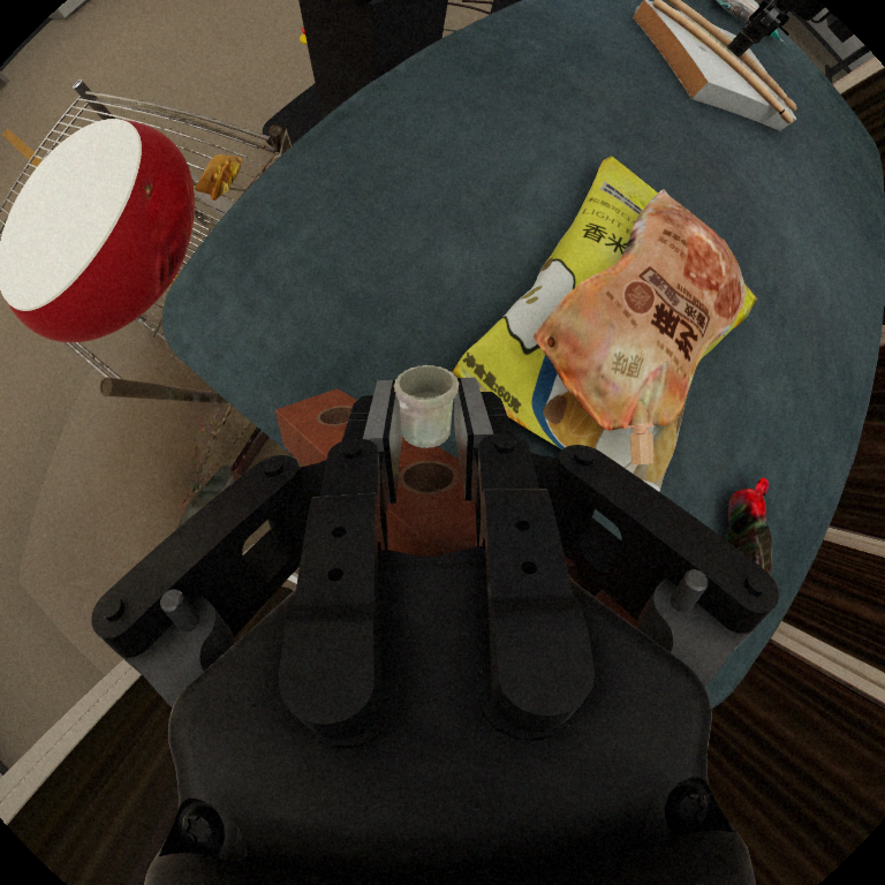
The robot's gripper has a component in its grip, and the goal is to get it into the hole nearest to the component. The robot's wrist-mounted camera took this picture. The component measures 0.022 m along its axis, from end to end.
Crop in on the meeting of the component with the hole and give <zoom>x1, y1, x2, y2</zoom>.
<zoom>310, 320, 500, 510</zoom>
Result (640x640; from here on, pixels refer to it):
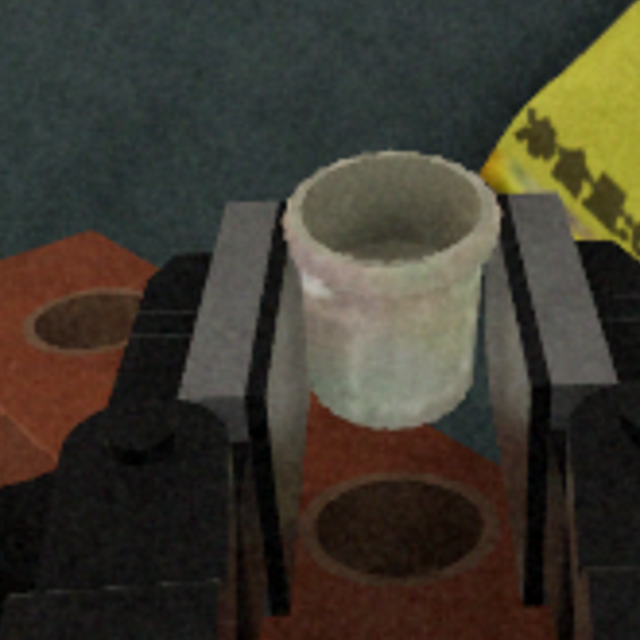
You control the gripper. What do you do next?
Swing the component's tail end 13° further from the camera, pivoting on its leading end. Then push it straight in.
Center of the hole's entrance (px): [398, 525]
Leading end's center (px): [391, 383]
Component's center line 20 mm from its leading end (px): [384, 223]
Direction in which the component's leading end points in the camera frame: [0.00, 0.72, 0.69]
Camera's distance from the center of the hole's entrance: 14.6 cm
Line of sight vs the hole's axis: 54°
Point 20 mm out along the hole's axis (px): [391, 363]
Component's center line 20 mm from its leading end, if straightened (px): [383, 199]
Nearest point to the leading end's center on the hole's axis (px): [392, 384]
